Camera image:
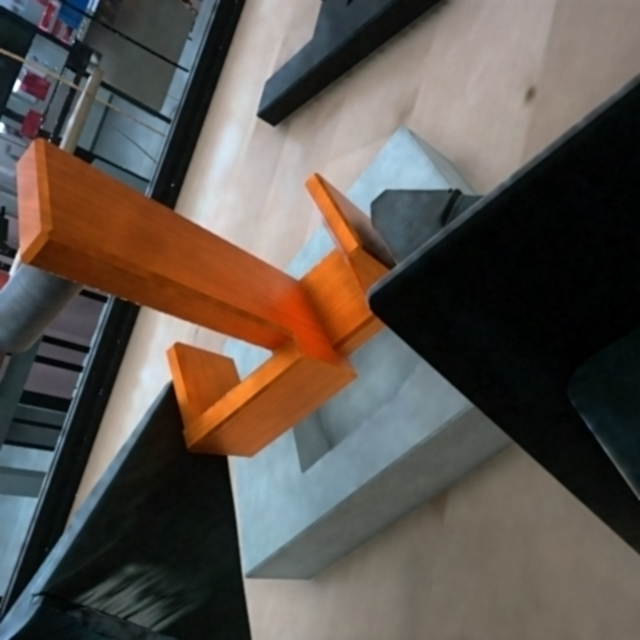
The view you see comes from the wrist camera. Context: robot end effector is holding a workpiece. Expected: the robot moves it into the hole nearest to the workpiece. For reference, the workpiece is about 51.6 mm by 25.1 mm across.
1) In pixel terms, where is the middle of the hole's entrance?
(359,359)
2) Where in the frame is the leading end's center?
(315,345)
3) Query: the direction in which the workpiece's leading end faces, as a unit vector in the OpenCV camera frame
[0.58, 0.28, 0.76]
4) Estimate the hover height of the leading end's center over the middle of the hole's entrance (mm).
13 mm
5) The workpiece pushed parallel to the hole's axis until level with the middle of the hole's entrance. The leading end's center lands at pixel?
(360,361)
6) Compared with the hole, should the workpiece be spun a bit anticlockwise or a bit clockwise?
clockwise
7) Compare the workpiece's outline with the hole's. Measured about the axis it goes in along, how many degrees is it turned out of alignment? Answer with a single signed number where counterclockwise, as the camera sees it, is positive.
+2 degrees
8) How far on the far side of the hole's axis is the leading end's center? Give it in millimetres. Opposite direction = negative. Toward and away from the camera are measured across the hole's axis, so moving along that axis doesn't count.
0
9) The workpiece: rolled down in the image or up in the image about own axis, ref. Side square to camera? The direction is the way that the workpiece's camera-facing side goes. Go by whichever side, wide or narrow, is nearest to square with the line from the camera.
down
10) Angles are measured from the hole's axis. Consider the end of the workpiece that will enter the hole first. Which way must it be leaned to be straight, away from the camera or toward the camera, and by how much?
Toward the camera, 17°
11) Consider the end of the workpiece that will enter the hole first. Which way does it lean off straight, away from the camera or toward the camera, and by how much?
Away from the camera, 17°
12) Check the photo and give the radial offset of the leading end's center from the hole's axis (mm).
1 mm
